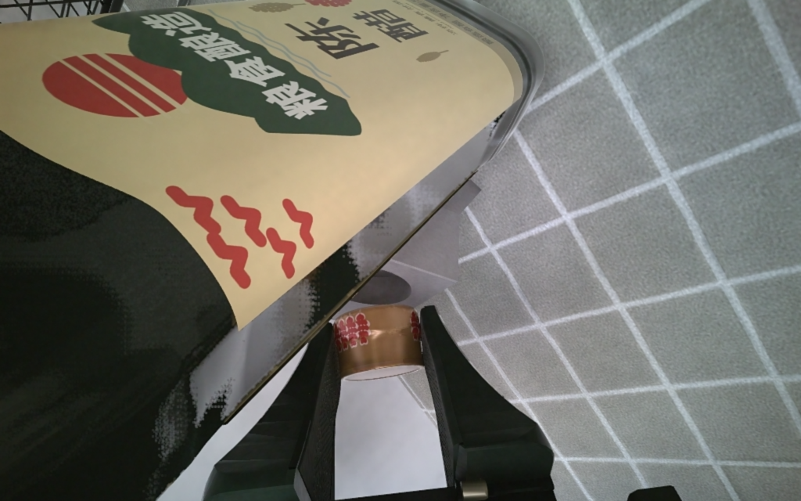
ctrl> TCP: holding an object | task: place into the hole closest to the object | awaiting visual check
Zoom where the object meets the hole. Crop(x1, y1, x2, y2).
crop(260, 180, 480, 400)
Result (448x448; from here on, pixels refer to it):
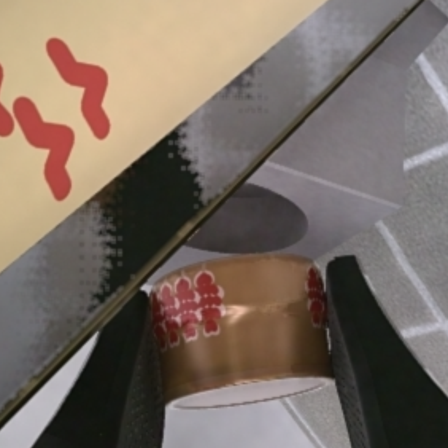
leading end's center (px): [235, 277]
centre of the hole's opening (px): [219, 218]
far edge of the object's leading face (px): [229, 298]
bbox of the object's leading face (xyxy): [148, 251, 319, 300]
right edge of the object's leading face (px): [319, 267]
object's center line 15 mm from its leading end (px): [245, 355]
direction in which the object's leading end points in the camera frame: [-0.15, -0.91, 0.39]
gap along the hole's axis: 10.1 mm
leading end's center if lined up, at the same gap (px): [212, 266]
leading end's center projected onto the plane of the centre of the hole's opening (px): [241, 230]

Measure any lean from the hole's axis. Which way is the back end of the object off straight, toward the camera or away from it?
Away from the camera, by 5°.

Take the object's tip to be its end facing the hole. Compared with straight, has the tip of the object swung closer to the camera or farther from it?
closer

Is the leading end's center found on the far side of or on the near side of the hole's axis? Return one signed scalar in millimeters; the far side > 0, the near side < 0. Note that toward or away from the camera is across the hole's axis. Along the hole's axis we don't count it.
4.4

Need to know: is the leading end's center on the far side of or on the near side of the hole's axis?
far side

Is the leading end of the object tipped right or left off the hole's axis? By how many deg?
15 degrees left

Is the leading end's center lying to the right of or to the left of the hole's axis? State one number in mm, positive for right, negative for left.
4.7

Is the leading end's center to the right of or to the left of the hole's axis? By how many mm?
4.7 mm right
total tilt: 16 degrees
